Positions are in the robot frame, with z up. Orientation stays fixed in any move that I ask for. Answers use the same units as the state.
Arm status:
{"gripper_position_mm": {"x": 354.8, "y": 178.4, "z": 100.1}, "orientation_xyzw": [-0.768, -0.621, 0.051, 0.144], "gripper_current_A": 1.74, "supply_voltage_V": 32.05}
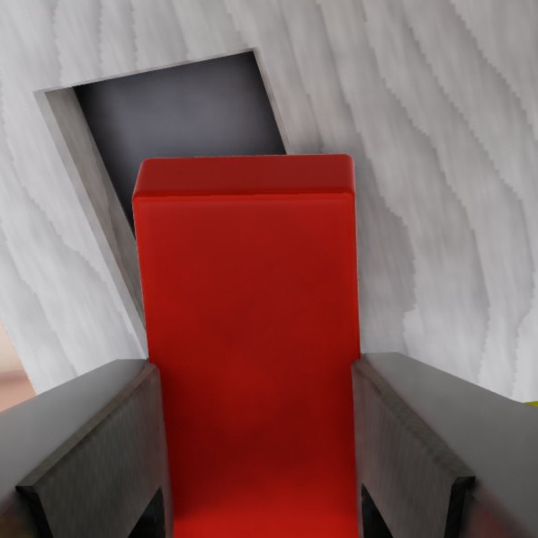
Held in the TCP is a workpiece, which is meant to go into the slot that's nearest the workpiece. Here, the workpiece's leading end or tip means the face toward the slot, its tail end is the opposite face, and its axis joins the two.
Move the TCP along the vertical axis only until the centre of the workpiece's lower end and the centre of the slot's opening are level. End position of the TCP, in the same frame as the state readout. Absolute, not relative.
{"x": 354.8, "y": 178.4, "z": 88.4}

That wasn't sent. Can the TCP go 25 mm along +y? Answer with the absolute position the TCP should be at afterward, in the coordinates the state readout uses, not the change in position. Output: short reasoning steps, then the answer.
Now at {"x": 354.8, "y": 178.4, "z": 100.1}
Move by {"x": 0.0, "y": 25.0, "z": 0.0}
x: 354.8 + 0.0 = 354.8
y: 178.4 + 25.0 = 203.4
z: 100.1 + 0.0 = 100.1
So: {"x": 354.8, "y": 203.4, "z": 100.1}
